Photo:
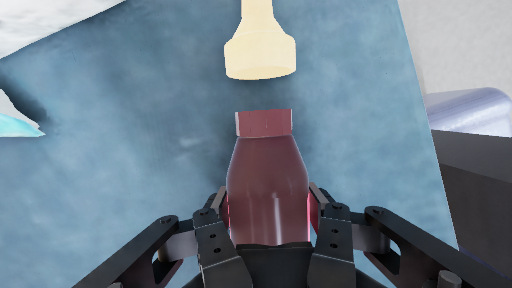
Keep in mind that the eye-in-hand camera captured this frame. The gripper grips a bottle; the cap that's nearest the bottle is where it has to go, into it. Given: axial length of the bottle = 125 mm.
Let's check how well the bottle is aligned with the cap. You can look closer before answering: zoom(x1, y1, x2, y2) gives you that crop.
zoom(120, 0, 380, 260)
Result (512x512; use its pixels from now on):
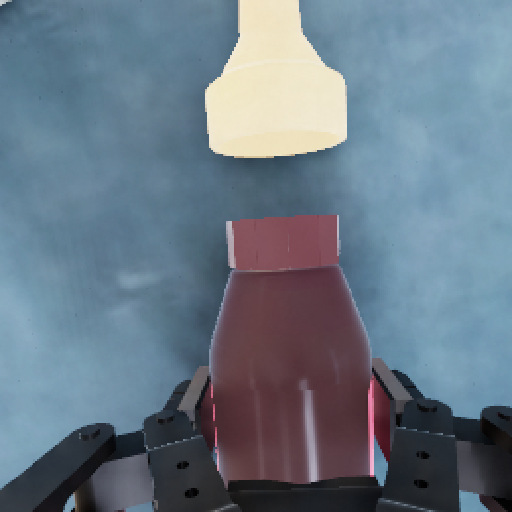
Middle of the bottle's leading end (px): [282, 218]
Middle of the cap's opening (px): [277, 145]
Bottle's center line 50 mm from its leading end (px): [289, 361]
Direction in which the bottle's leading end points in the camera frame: [-0.06, -0.99, -0.14]
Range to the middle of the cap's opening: 13.0 cm
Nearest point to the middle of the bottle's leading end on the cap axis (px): [282, 218]
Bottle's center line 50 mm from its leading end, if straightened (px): [291, 360]
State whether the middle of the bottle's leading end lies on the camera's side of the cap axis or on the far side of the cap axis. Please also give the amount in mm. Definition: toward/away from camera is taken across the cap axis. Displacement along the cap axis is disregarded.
Can't tell exactly from this view: probably between 4.0 mm to the camera's side and 10.0 mm to the far side. I'd look again from closer, or from another side.
